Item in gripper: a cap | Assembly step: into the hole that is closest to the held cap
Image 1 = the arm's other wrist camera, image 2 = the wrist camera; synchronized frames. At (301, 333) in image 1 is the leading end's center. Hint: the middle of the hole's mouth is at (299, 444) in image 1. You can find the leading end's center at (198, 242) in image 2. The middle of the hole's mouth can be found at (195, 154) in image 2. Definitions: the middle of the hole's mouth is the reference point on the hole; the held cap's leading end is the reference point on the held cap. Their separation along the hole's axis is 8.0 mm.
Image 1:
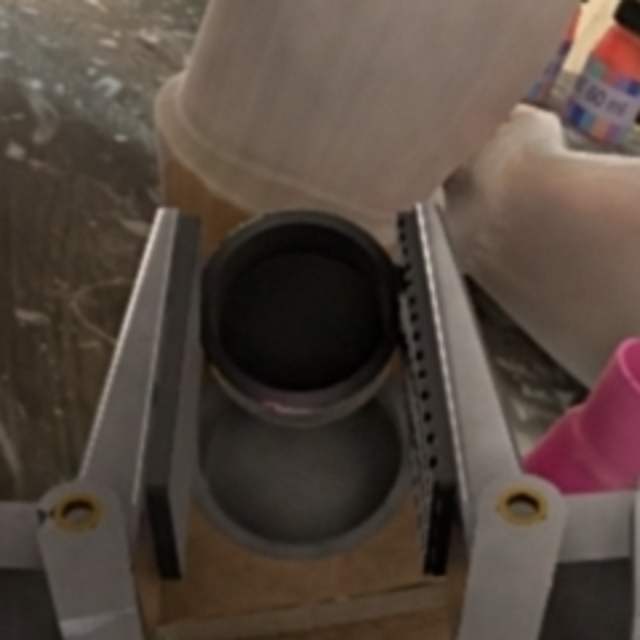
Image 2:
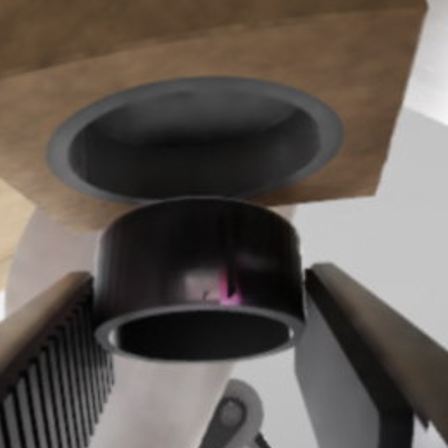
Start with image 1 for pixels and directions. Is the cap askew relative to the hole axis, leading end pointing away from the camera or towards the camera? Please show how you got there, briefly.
If it were straight, the cap would be seen about 24° from end-on
It's seen about 16° from end-on
Its rear end leans 24 - 16 = 8° towards the camera, so its leading end points away from the camera
=> away

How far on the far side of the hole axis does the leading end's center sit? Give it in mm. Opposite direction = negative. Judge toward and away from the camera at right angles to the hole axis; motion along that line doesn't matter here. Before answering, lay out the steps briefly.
Image 1: leading end at (301, 333), hole at (299, 444)
Image 2: leading end at (198, 242), hole at (195, 154)
Let g be the gap along the axis, d the offset away from image 1's camera, and s the offset to the right in image 1
s ≈ 4.1 mm
In image 1 it looks 19.7 mm out along the axis: 0.32 g + 0.95 d - 0.03 s = 19.7
In image 2 it looks 15.1 mm out along the axis: 0.91 g + 0.41 d + 0.07 s = 15.1
Solving: g = 8.1 mm, d = 18.1 mm
=> 18.1
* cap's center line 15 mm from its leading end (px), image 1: (300, 309)
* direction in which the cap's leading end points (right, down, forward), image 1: [0.04, 0.42, 0.91]
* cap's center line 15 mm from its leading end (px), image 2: (200, 325)
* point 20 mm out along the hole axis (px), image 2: (206, 285)
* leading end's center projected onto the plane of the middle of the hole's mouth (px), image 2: (195, 199)
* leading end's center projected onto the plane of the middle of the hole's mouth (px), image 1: (304, 351)
